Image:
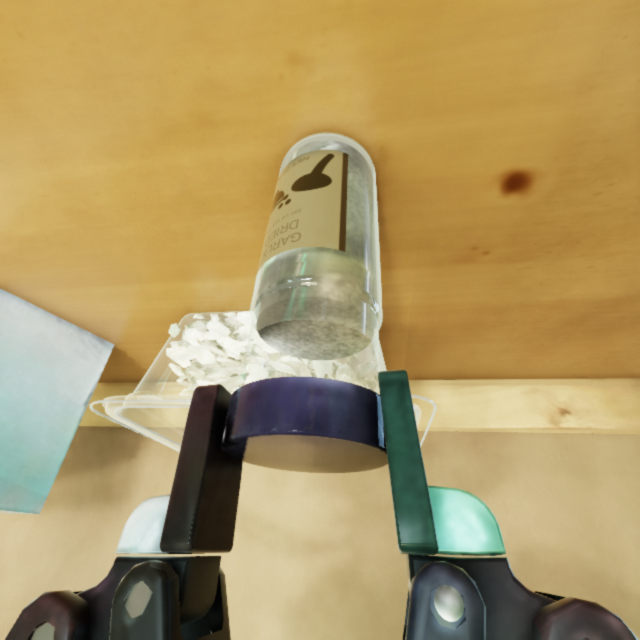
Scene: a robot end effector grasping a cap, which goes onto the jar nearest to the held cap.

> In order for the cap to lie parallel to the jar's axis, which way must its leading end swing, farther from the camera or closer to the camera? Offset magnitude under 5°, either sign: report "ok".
ok

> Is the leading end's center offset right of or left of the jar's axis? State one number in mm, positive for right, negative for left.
0.5
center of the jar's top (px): [314, 333]
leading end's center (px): [310, 409]
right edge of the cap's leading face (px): [389, 414]
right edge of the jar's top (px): [373, 337]
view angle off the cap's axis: 71°
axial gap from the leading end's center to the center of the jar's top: 23.3 mm
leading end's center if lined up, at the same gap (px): [309, 405]
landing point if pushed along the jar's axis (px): [316, 338]
